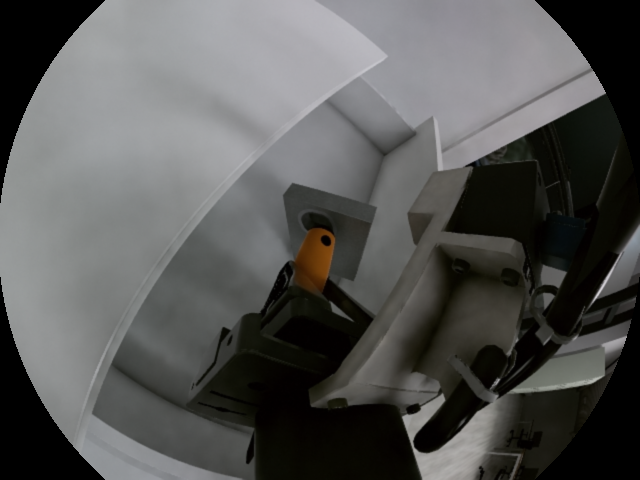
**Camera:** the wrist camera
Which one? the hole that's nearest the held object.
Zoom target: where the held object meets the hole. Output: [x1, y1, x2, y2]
[270, 180, 370, 280]
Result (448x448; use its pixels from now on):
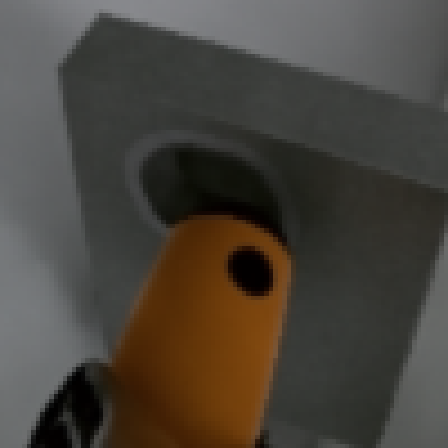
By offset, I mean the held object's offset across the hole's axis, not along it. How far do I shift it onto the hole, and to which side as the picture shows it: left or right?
7.0 mm to the left
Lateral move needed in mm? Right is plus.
-7.0 mm
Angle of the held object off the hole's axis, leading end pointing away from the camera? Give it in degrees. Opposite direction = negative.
2
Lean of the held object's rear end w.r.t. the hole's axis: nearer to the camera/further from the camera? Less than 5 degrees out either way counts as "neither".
neither
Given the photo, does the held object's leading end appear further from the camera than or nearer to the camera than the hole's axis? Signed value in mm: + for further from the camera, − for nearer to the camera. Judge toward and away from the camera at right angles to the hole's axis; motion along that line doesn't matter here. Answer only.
-4.2
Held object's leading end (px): (238, 228)
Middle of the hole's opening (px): (209, 200)
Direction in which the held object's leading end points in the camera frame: [0.26, -0.79, 0.56]
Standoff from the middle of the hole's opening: 5.6 mm
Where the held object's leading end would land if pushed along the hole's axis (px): (249, 206)
